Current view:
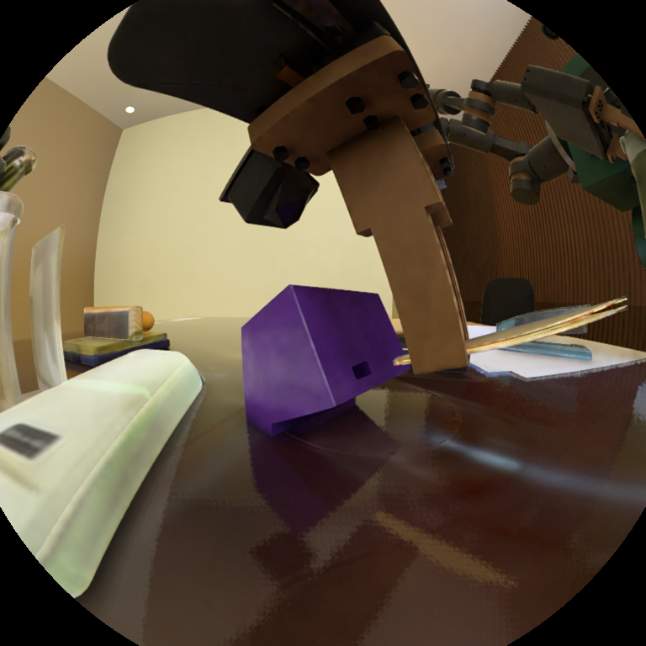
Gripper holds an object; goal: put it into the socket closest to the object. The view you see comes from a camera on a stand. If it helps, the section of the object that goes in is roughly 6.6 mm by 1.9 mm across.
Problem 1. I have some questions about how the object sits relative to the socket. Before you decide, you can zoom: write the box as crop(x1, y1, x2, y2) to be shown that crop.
crop(300, 260, 500, 460)
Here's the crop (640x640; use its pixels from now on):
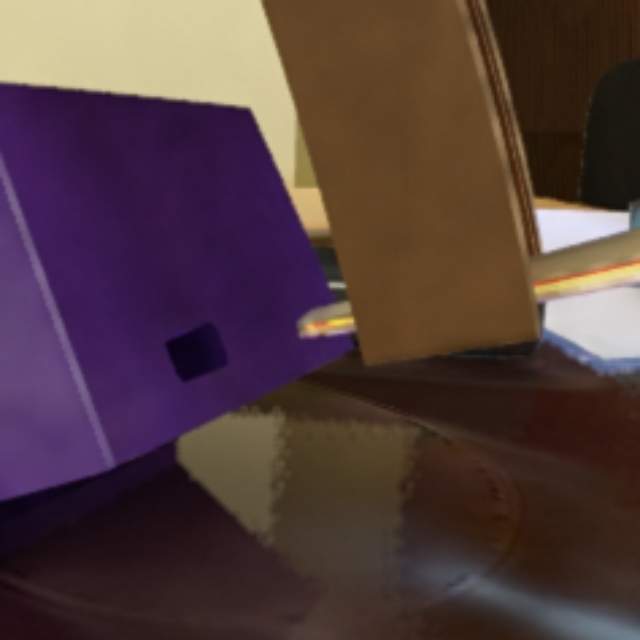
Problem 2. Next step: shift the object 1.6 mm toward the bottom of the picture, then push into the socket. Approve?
No. That move goes the wrong way. Swing the object's rear end 12° toward the top of the picture, pivoting on its leading end. Twist it 9° clockwise, as seen from its rear end. Move the object 1.6 mm toward the top of the picture. Then guide it straight in.
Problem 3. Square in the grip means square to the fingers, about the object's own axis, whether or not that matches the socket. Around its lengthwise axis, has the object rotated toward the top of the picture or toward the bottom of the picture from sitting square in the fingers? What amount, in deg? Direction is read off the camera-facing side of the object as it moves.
0°
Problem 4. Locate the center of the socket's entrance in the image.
(197, 351)
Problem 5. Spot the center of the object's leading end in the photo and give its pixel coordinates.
(306, 323)
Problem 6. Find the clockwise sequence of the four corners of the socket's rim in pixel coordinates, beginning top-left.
(161, 336), (213, 320), (230, 364), (180, 384)
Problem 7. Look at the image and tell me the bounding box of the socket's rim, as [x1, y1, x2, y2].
[161, 320, 230, 384]
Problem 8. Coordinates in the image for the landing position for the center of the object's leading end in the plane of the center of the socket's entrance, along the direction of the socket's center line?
(202, 366)
